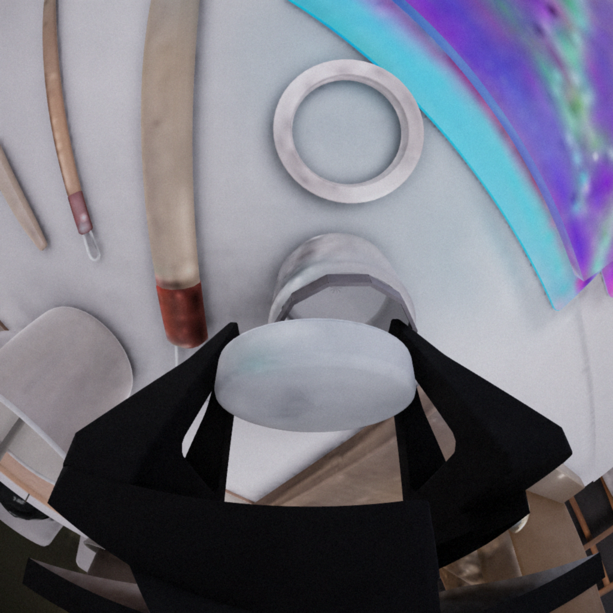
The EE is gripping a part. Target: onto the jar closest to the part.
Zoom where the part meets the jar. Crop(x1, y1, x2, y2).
crop(100, 200, 430, 530)
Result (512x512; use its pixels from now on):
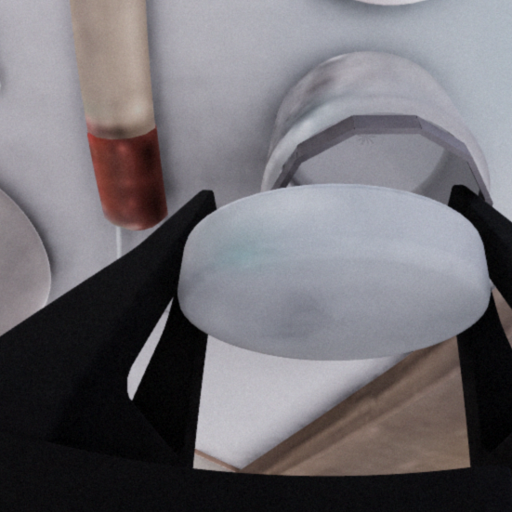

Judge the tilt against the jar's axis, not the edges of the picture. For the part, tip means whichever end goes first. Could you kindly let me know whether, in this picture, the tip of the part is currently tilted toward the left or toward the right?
The tip is tilted toward the right.

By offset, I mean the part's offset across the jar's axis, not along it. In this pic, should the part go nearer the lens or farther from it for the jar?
Farther

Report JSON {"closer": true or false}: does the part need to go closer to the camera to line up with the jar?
{"closer": false}

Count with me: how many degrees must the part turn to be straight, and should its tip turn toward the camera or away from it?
22 degrees, away from the camera.

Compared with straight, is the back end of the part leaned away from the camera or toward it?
Away from the camera

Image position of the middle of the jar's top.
[381, 230]

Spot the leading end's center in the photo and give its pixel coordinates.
[334, 272]

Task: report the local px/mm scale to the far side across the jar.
3.4

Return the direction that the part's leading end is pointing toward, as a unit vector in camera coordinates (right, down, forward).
[0.01, -0.78, 0.63]

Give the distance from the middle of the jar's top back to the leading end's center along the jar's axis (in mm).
17 mm

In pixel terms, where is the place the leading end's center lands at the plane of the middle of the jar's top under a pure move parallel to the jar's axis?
[332, 224]
